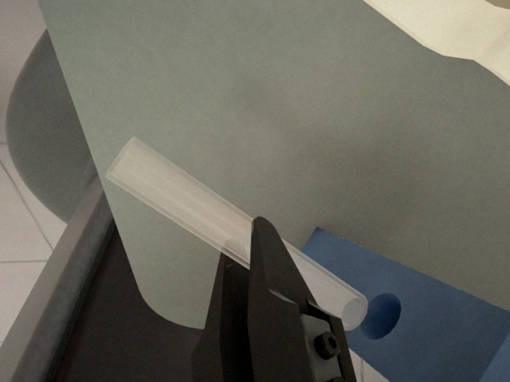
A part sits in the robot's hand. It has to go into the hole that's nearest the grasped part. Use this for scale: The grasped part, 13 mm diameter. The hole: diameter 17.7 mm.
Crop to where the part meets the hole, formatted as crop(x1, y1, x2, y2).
crop(270, 202, 450, 382)
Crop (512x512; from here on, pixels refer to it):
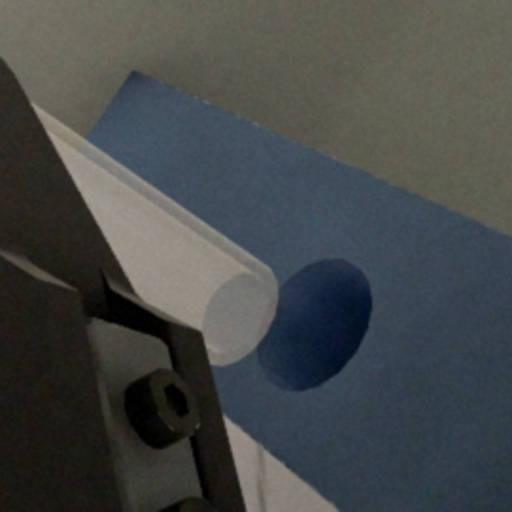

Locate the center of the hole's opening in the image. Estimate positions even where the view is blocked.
(312, 323)

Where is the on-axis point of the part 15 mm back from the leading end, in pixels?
(141, 250)

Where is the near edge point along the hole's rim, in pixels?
(356, 353)

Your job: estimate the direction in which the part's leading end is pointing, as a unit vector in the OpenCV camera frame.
[0.76, 0.55, 0.36]

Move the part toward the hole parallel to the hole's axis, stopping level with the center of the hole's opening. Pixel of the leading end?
(320, 372)

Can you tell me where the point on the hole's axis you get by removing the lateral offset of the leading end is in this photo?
(228, 263)

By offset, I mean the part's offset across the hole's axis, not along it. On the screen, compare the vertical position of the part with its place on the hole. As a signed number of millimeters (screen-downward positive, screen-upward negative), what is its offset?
+4.2 mm

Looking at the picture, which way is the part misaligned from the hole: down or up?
Down

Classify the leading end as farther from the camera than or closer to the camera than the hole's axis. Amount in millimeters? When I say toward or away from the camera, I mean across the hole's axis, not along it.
Closer, 5.9 mm

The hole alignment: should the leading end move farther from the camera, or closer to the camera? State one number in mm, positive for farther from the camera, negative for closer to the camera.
5.9

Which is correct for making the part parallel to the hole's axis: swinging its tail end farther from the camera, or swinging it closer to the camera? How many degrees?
0 degrees

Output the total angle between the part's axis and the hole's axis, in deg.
1 degree
